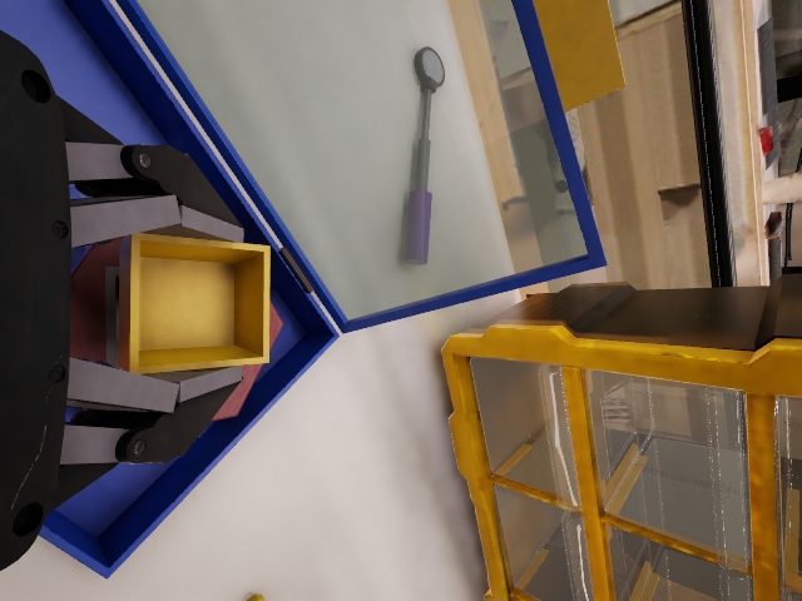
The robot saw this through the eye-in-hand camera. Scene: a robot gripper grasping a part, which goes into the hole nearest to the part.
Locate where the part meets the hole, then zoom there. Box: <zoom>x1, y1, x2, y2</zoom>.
<zoom>20, 150, 290, 420</zoom>
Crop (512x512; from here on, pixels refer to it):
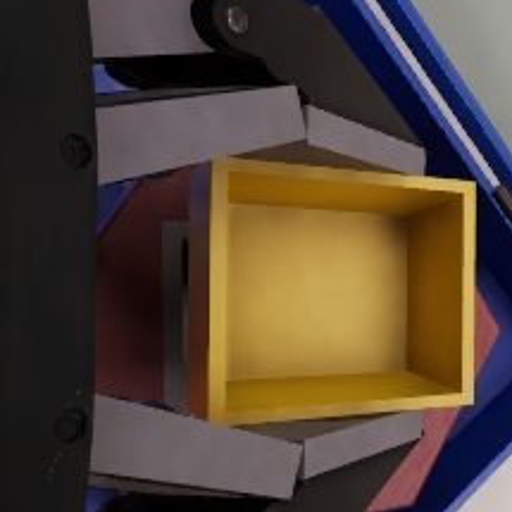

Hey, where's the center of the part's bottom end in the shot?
[317, 292]

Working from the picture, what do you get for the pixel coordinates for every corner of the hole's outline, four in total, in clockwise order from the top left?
[181, 236], [402, 243], [405, 427], [184, 457]

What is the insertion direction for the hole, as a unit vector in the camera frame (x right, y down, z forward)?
[-0.70, 0.01, 0.71]

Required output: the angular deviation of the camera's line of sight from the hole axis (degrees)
16 deg

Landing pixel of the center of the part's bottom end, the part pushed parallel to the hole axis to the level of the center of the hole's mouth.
[283, 293]

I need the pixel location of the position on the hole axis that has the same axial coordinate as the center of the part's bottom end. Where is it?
[339, 345]

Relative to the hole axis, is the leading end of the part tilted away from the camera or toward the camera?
away

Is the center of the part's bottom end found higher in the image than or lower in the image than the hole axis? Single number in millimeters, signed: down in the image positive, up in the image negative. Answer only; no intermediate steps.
-11.1

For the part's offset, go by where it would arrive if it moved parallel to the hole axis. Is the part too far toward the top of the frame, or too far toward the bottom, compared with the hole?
Too far toward the top

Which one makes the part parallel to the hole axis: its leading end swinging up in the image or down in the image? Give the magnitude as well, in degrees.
0 deg

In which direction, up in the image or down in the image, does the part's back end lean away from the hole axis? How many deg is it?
0 deg

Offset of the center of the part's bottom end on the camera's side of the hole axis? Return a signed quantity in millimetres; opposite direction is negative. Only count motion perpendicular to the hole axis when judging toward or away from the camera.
5.3
